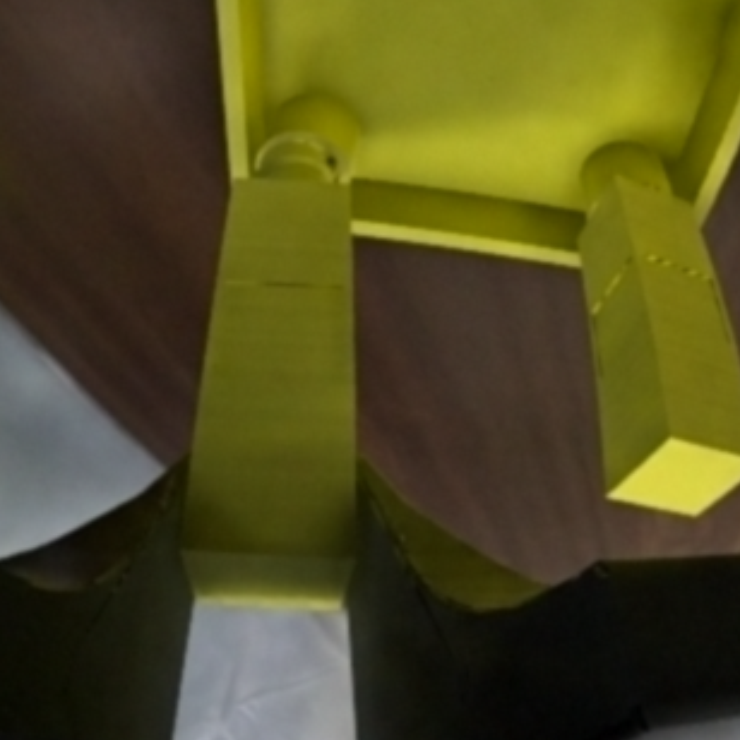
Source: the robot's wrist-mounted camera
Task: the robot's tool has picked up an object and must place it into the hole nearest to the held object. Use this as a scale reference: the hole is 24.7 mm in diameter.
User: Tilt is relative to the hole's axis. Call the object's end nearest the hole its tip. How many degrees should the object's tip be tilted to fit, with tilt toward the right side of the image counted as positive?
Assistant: 8.0°
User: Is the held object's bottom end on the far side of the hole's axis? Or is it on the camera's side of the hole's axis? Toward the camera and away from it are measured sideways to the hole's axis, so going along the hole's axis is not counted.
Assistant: camera's side
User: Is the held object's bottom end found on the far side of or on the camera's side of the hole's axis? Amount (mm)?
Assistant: camera's side, 15.1 mm
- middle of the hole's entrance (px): (303, 171)
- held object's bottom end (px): (293, 168)
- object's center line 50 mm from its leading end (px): (285, 290)
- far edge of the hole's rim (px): (294, 199)
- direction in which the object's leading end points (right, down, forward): [0.04, -0.81, 0.58]
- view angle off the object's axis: 36.7°
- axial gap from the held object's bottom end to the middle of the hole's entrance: 19.8 mm
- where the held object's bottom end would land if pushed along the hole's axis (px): (304, 132)
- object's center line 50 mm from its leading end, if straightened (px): (256, 285)
